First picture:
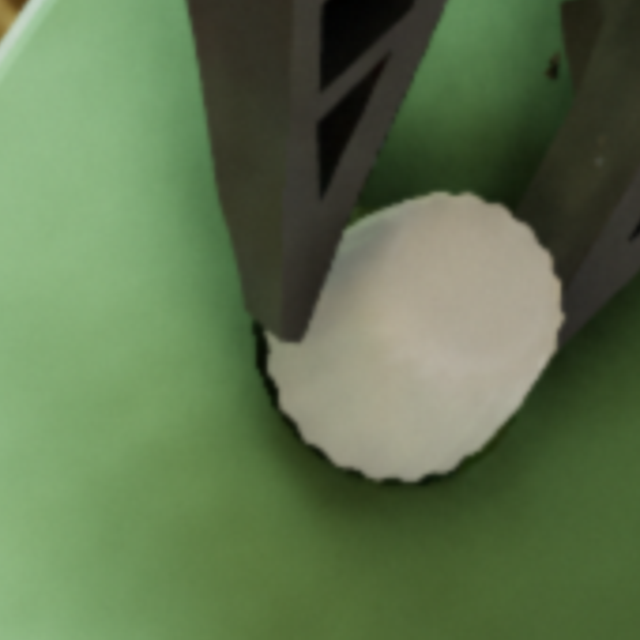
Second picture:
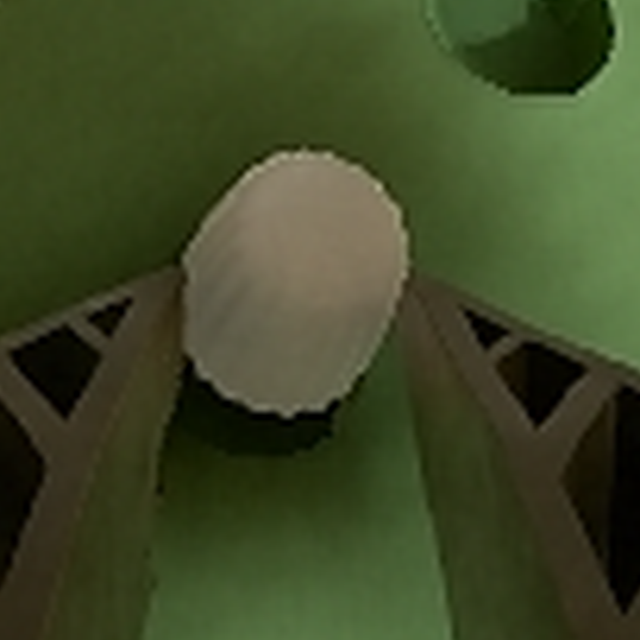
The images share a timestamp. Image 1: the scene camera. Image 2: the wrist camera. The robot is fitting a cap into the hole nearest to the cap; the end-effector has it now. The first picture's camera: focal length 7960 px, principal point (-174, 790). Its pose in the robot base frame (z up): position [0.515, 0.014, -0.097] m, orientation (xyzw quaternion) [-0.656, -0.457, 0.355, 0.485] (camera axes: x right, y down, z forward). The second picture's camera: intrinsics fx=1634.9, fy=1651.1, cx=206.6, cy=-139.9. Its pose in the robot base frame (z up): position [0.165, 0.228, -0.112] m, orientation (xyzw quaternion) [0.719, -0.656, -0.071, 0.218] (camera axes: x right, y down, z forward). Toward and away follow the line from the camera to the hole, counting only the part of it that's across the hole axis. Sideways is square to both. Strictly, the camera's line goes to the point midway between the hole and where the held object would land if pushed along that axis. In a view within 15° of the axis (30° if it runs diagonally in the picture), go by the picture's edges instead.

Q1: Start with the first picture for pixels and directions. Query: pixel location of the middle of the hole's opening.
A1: (391, 345)
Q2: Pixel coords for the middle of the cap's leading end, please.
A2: (388, 356)
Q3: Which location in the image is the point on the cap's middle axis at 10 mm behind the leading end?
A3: (446, 308)
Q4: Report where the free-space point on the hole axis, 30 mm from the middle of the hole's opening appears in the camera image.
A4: (573, 186)
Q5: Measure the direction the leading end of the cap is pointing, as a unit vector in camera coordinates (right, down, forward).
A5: [-0.28, 0.23, 0.93]
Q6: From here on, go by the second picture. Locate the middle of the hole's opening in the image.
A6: (253, 337)
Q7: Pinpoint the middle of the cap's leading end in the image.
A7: (275, 309)
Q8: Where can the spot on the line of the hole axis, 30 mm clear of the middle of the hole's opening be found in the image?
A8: (367, 147)
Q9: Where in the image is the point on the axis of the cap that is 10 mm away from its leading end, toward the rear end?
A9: (309, 250)
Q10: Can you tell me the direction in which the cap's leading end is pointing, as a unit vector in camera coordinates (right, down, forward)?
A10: [-0.20, 0.61, 0.77]
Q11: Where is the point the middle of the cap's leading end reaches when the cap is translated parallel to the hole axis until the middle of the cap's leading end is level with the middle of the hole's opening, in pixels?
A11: (268, 320)
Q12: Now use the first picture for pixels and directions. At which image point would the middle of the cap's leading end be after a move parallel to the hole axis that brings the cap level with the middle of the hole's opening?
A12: (376, 367)
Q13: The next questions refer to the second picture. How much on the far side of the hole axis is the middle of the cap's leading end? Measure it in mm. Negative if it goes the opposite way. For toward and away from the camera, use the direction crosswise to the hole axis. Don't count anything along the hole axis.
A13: +1.7
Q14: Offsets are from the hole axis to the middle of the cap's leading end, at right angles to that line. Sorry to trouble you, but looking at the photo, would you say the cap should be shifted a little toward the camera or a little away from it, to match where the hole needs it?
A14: toward
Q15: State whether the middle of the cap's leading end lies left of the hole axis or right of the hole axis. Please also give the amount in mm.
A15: right, 0.3 mm
